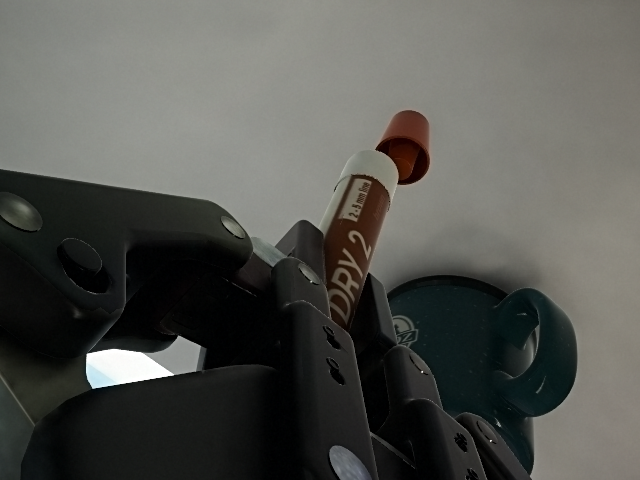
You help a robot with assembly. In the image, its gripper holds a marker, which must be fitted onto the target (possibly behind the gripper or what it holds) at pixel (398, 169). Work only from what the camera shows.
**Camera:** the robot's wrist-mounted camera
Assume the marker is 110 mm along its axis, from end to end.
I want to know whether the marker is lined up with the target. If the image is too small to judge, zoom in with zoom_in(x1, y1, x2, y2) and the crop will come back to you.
zoom_in(320, 140, 430, 250)
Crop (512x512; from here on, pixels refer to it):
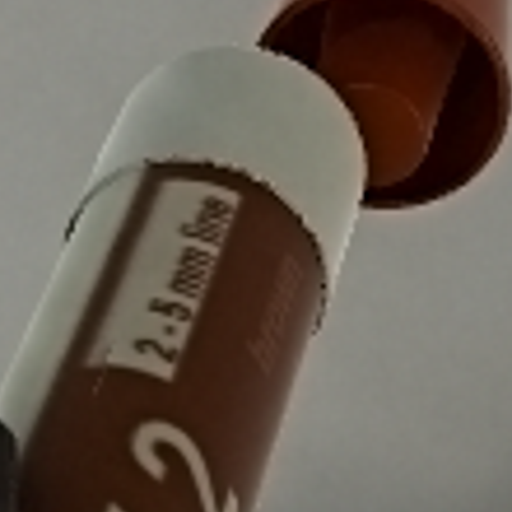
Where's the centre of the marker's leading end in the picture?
(241, 154)
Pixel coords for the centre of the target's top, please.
(367, 138)
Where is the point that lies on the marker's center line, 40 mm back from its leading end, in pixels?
(120, 477)
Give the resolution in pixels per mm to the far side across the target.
12.3
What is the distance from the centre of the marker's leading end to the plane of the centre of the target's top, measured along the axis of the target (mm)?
4.1 mm
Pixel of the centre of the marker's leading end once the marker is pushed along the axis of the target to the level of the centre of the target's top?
(250, 124)
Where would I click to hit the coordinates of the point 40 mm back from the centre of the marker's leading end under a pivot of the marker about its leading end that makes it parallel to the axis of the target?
(134, 505)
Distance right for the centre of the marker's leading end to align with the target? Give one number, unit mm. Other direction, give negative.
8.2
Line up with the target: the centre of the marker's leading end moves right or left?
Right
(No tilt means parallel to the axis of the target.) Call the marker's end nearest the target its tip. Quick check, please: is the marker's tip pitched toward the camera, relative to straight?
No
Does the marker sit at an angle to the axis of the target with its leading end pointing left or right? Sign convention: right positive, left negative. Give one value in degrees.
2
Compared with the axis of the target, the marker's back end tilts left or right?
Left
